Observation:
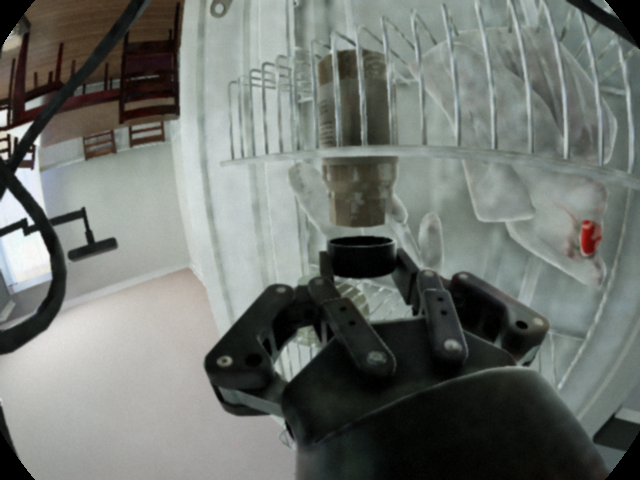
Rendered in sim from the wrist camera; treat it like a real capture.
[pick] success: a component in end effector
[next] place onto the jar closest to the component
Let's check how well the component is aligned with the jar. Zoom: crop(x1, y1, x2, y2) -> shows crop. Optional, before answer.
crop(310, 170, 420, 280)
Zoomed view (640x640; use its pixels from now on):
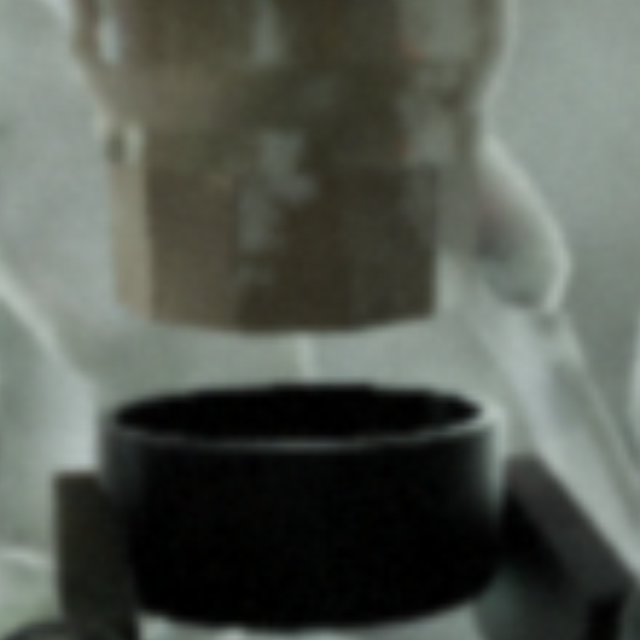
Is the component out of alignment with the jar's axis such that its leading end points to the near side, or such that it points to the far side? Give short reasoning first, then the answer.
Leading end at (298, 411)
10 mm back along its center line: (299, 500)
If it were straight, that would be at (299, 495)
The difference has a component of 6.5 px to the near side
At about 3.5 px/mm, that's 6.5 / 3.5 = 1.9 mm
Its back end leans asin(1.9 / 10) = 11° that way, so its leading end points to the far side
Answer: far side
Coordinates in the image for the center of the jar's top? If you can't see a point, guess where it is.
(296, 286)
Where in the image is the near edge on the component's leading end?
(298, 447)
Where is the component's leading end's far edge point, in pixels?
(298, 383)
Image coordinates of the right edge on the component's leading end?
(501, 407)
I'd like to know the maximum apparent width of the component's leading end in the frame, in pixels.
409
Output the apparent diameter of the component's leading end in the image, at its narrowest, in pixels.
64
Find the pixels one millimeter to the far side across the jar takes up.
2.4
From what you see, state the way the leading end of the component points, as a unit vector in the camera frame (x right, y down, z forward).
[-0.04, -0.99, -0.15]
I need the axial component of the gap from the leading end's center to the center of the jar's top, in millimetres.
13.4
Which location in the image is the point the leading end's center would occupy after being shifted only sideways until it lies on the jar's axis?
(297, 403)
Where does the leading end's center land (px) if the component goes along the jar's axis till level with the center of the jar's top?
(296, 292)
